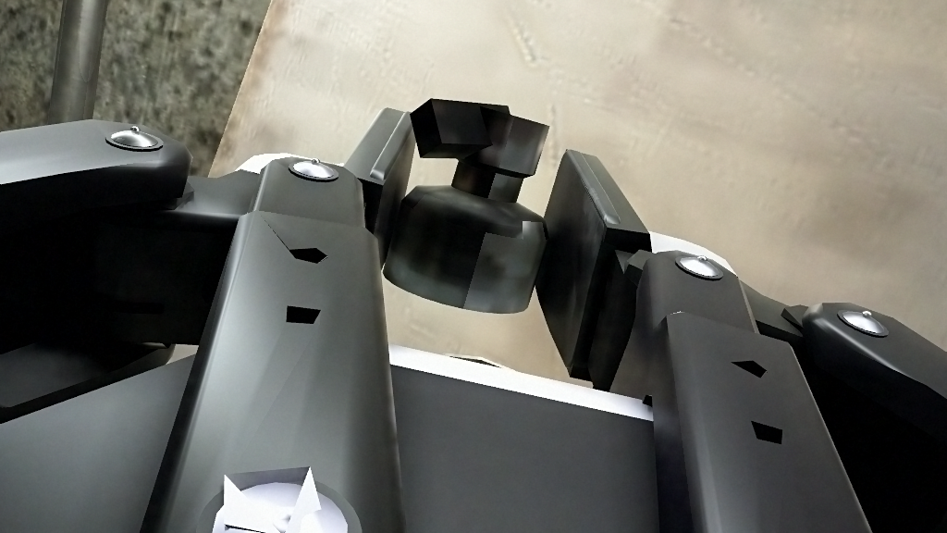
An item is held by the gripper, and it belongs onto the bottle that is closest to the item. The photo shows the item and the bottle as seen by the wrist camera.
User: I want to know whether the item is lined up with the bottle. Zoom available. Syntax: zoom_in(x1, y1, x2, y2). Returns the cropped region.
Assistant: zoom_in(200, 23, 710, 533)
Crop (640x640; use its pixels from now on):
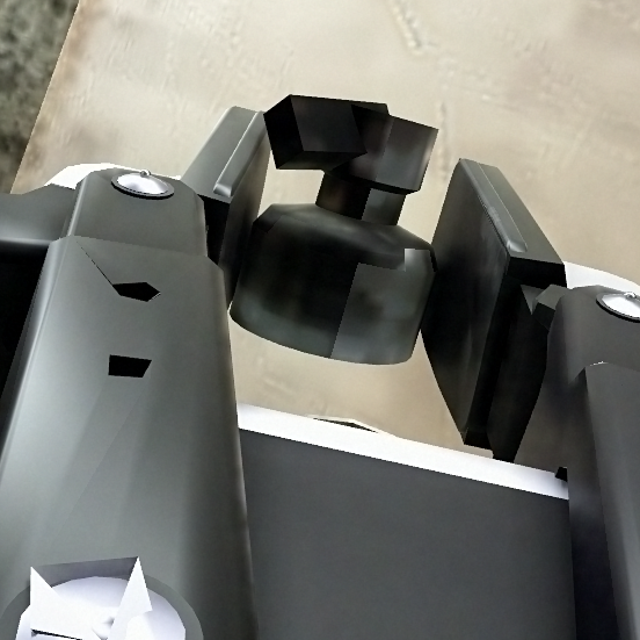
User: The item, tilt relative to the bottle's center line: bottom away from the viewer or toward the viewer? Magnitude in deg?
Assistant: 1° toward
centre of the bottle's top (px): [356, 443]
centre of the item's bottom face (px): [320, 336]
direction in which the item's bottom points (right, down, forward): [-0.28, 0.94, 0.18]
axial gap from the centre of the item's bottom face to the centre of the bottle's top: 13.0 mm
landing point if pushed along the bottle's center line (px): [294, 425]
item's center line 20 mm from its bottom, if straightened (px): [362, 191]
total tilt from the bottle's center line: 1°
